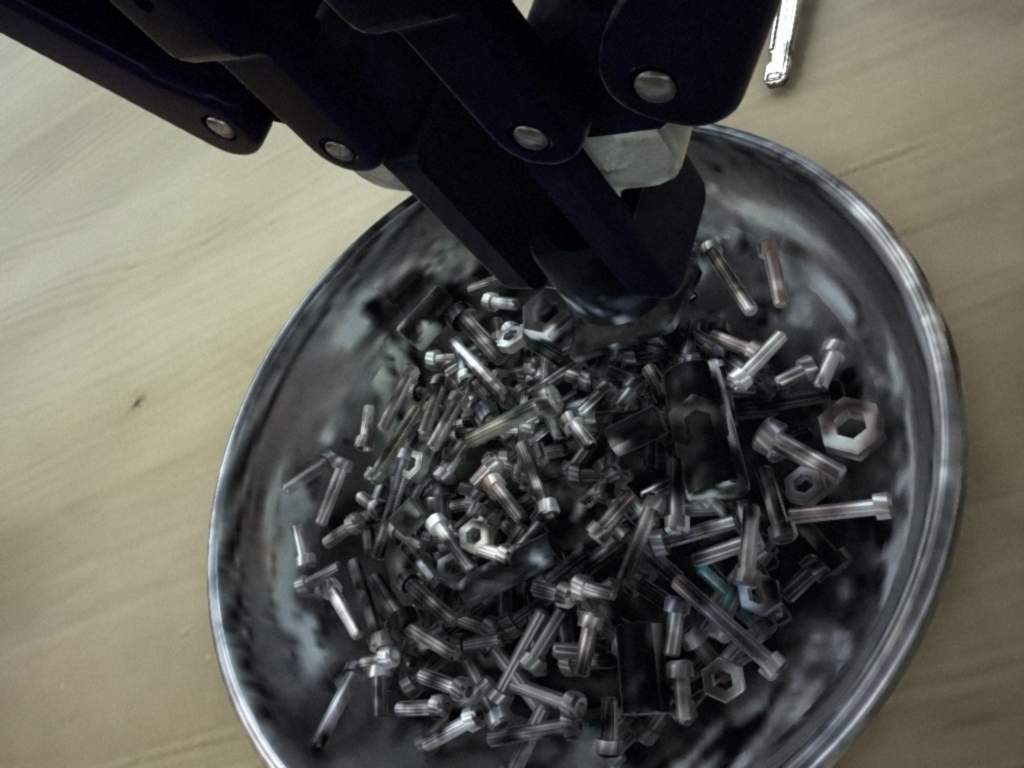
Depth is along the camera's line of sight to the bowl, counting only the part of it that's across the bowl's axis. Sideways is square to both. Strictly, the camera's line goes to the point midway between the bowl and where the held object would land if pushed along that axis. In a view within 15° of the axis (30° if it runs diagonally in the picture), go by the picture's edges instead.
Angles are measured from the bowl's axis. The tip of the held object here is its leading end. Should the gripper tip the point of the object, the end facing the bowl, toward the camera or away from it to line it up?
Away from it
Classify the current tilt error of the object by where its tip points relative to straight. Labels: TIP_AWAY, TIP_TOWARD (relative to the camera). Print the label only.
TIP_TOWARD
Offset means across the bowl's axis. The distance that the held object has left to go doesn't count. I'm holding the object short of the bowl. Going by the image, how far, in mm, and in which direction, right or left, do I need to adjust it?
34 mm, left
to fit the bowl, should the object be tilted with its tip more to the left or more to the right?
right
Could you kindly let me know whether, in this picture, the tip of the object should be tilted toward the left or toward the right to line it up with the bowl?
The tip should be tilted toward the right.
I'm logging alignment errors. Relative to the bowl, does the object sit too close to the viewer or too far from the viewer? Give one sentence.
It sits too far from the viewer.
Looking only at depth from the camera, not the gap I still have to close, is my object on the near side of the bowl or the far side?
It's on the far side.
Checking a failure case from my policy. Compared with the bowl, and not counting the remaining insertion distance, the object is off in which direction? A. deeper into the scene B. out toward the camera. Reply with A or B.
A
